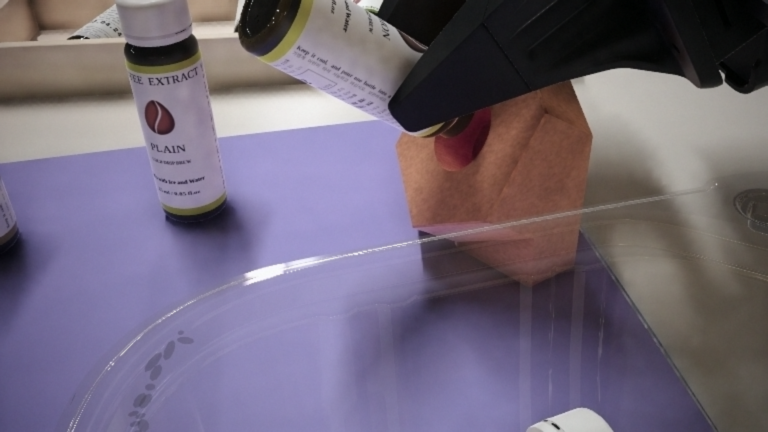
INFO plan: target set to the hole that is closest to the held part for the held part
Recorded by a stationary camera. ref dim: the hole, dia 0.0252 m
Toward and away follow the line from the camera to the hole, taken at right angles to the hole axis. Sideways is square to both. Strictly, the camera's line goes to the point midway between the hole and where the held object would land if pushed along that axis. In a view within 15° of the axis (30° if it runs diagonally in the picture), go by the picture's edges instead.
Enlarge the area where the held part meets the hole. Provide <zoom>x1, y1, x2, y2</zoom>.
<zoom>220, 0, 630, 410</zoom>
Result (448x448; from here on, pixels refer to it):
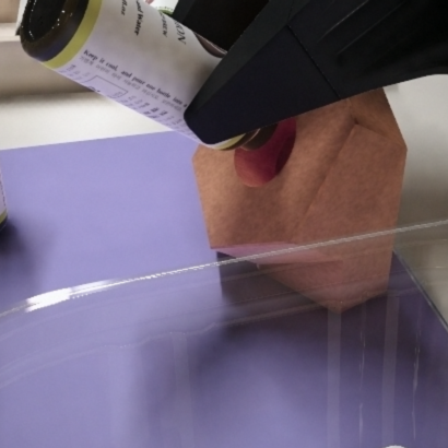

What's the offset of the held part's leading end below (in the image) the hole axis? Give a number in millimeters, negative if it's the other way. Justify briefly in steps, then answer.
Leading end at (257, 123), hole at (264, 143)
Gap along the axis ≈ 5.9 mm
Pushed straight in, it lands at (273, 130)
Its miss has a component of 16.2 px toward the top of the picture
Scale that way ≈ 3.63 px/mm
Offset = 16.2 / 3.63 = 4.5 mm
Answer: -4.5

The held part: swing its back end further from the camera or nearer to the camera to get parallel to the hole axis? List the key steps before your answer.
If it were straight, the held part would be seen about 53° from end-on
It's seen about 50° from end-on
Its back end leans 53 - 50 = 3° nearer to the camera, so its leading end points further from the camera
Answer: Further

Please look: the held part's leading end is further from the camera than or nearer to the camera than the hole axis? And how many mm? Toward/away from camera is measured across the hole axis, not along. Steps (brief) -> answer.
Leading end at (257, 123), hole at (264, 143)
Gap along the axis ≈ 5.9 mm
Pushed straight in, it lands at (273, 130)
Its miss has a component of 3.0 px nearer to the camera
Scale that way ≈ 2.2 px/mm
Offset = 3.0 / 2.2 = 1.4 mm
Answer: Nearer, 1.4 mm
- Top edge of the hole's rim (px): (282, 101)
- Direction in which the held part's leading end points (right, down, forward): [0.73, 0.29, 0.62]
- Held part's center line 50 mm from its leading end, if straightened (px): (104, 55)
